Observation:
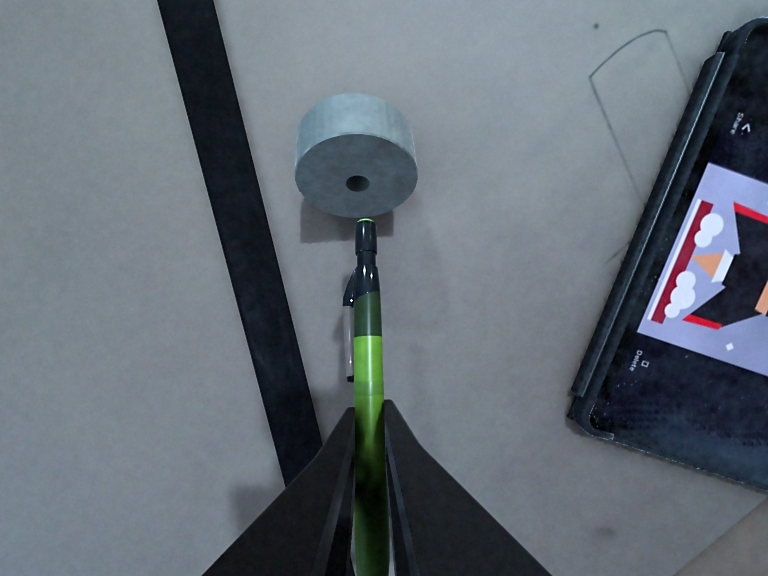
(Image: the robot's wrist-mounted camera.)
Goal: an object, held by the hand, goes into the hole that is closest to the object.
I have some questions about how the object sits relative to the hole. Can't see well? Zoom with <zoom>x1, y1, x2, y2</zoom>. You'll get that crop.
<zoom>300, 140, 450, 290</zoom>
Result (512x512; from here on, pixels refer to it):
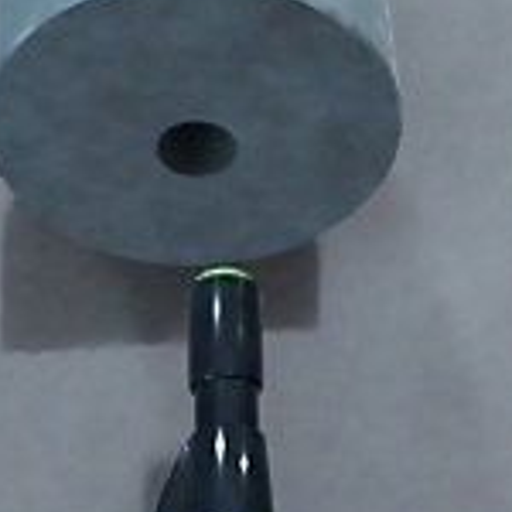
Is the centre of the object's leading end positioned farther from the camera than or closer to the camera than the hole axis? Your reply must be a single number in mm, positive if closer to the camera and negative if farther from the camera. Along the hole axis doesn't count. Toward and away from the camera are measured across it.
-2.1
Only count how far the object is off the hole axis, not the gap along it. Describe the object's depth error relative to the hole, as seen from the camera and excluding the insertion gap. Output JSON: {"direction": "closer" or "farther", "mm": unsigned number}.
{"direction": "farther", "mm": 2.1}
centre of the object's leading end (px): [224, 279]
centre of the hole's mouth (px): [197, 150]
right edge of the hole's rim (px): [237, 148]
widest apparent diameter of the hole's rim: 82 px
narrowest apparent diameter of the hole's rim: 55 px
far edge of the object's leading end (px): [224, 295]
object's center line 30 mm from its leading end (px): [228, 495]
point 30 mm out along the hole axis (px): [206, 342]
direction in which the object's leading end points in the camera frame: [-0.04, -0.96, 0.29]
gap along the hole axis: 19.4 mm
